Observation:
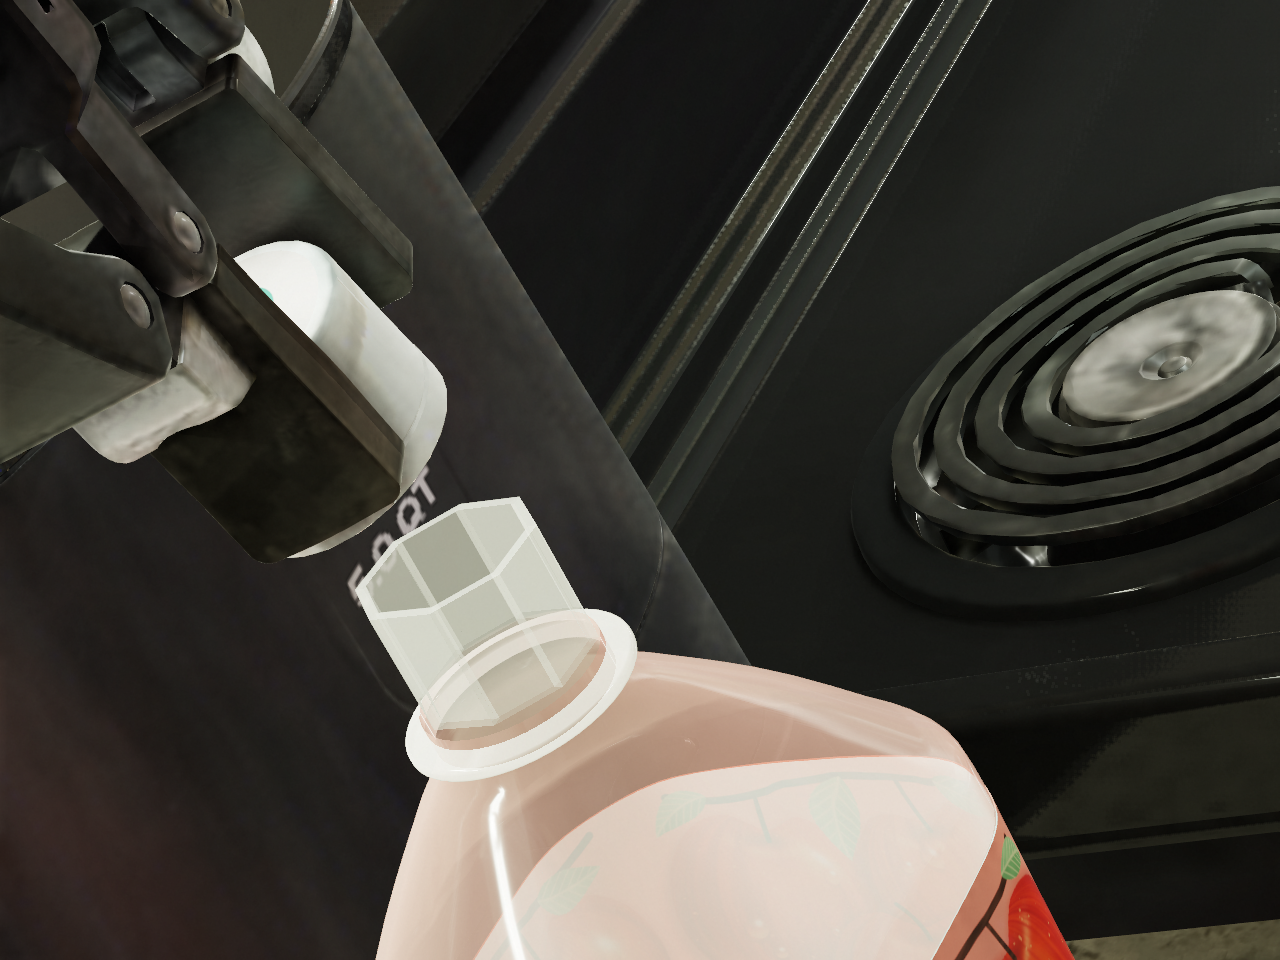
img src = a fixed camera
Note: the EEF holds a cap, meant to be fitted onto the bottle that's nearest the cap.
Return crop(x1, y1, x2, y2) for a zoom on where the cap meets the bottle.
crop(170, 290, 630, 750)
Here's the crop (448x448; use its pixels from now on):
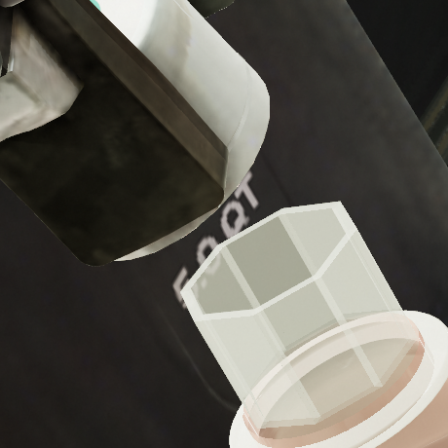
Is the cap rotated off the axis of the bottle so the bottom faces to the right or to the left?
Right
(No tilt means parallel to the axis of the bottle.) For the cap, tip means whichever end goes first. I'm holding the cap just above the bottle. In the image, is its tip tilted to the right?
Yes
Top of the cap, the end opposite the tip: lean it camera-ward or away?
Away
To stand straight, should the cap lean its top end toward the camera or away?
away
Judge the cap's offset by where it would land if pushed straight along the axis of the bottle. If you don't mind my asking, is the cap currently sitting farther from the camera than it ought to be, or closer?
closer
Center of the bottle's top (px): (268, 260)
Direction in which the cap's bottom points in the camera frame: [0.54, 0.61, 0.58]
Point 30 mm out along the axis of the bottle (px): (158, 68)
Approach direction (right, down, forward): [0.43, 0.79, 0.43]
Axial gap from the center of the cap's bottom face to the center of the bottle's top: 20 mm
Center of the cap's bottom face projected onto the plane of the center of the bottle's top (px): (244, 290)
